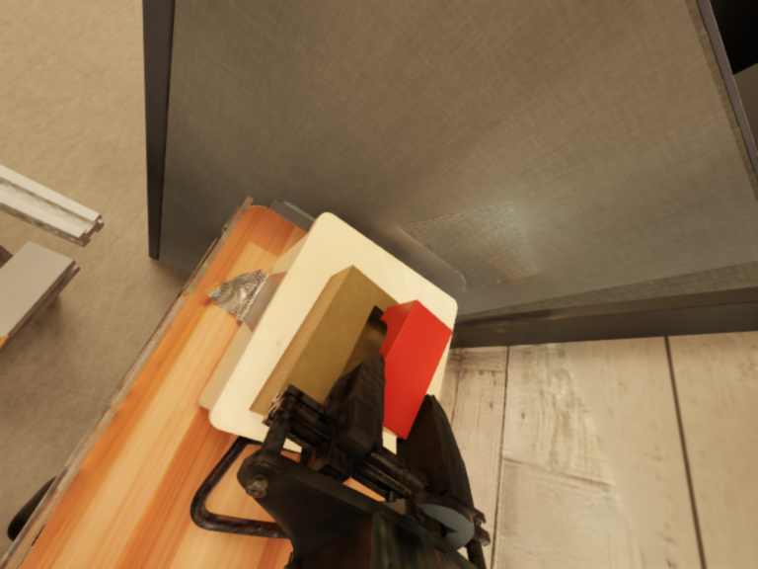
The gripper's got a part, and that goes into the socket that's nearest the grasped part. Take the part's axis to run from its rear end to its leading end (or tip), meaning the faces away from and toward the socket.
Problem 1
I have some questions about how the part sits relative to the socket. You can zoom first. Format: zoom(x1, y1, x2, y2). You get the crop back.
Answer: zoom(270, 250, 500, 480)
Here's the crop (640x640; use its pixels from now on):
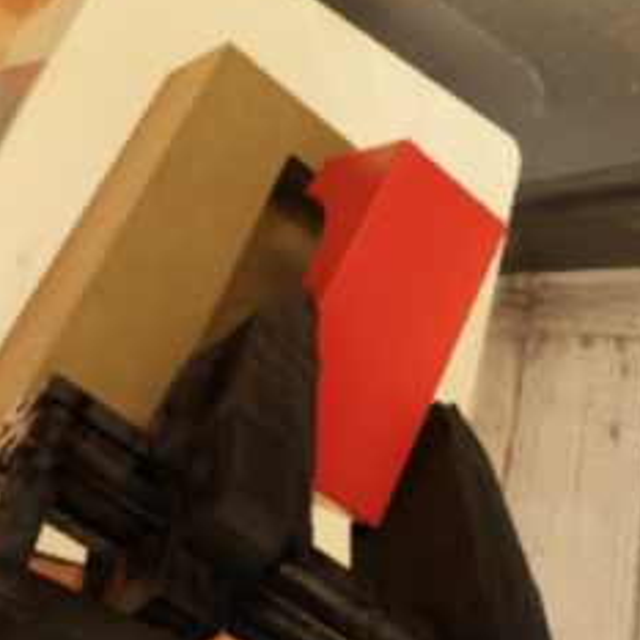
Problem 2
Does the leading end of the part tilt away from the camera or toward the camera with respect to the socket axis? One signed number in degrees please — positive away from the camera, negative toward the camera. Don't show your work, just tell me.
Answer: 6
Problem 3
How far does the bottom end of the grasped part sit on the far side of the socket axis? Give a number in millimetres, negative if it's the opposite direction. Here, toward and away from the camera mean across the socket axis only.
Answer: -0.3
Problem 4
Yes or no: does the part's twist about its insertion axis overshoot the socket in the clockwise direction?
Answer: Yes
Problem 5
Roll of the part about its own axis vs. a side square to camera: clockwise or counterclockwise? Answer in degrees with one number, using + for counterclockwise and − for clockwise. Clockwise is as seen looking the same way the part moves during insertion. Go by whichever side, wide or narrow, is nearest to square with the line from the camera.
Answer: -29
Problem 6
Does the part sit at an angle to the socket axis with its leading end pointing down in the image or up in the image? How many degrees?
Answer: 2° up
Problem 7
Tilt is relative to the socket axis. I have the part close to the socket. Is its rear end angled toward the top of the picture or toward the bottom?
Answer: Bottom
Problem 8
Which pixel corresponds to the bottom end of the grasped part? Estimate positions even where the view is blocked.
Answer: x=307, y=317
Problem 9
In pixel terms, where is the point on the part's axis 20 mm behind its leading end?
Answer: x=361, y=320
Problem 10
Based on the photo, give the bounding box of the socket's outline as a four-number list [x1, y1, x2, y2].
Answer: [153, 151, 388, 505]
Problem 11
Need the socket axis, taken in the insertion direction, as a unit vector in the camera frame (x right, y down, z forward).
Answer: [-0.59, 0.22, 0.78]
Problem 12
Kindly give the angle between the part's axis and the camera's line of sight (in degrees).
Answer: 30
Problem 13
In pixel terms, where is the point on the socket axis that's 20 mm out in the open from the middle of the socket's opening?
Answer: x=344, y=316
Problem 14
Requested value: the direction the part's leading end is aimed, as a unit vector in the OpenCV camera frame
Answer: [-0.50, 0.20, 0.85]
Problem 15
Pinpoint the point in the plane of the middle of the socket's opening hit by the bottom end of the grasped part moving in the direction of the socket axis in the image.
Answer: x=284, y=318
